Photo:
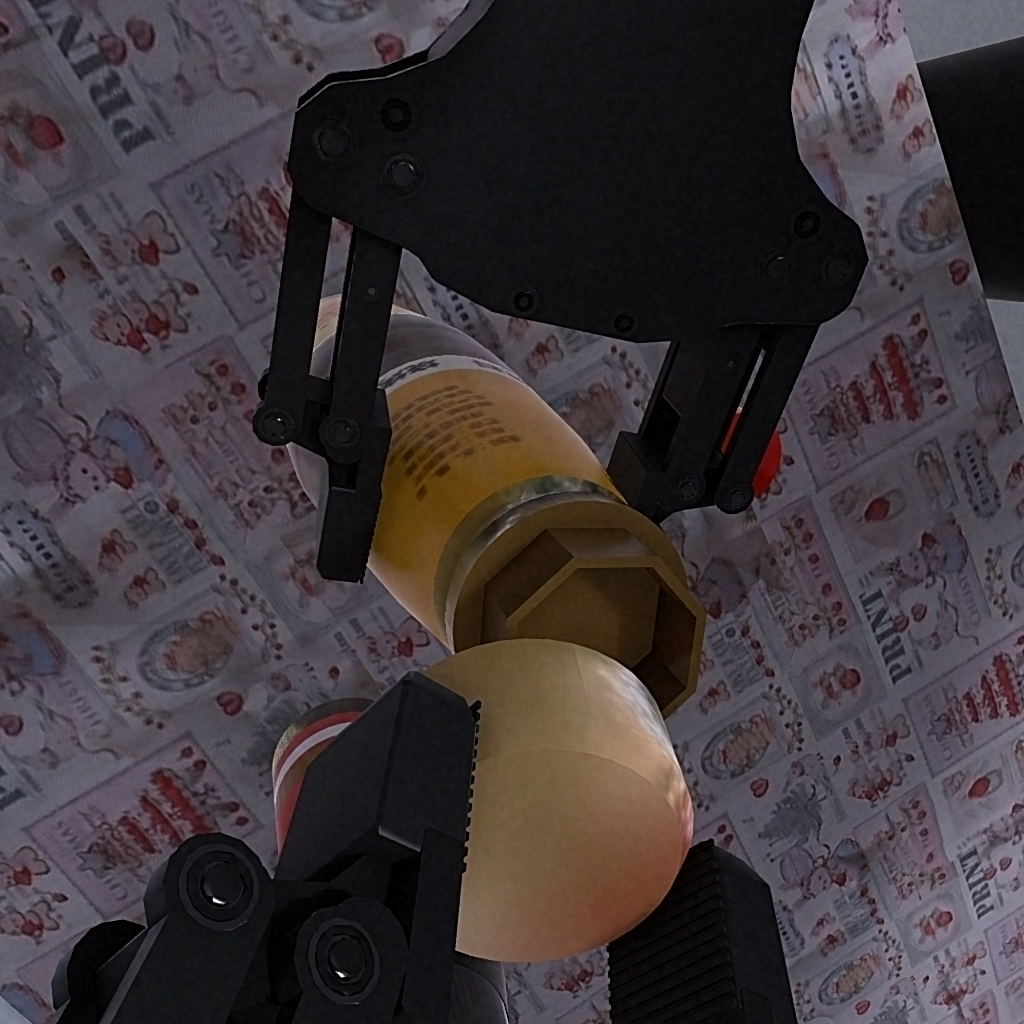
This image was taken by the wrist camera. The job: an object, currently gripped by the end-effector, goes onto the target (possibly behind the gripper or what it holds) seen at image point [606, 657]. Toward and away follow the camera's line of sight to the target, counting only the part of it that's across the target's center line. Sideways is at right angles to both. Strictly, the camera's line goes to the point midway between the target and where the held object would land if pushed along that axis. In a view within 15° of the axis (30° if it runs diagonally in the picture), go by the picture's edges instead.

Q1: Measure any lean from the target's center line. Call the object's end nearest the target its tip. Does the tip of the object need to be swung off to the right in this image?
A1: No.
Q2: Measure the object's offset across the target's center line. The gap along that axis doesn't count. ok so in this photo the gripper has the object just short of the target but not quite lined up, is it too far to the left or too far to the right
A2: too far to the left
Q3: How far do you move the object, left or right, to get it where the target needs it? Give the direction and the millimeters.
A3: 15.1 mm right
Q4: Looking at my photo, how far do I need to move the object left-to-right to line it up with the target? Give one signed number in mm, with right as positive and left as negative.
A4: +15.1 mm
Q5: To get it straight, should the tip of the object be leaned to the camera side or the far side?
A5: Lean it 5° to the far side.
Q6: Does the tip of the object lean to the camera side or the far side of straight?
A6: It leans to the camera side, by 5°.
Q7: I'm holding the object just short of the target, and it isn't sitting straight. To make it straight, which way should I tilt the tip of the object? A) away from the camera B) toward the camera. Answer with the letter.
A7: A
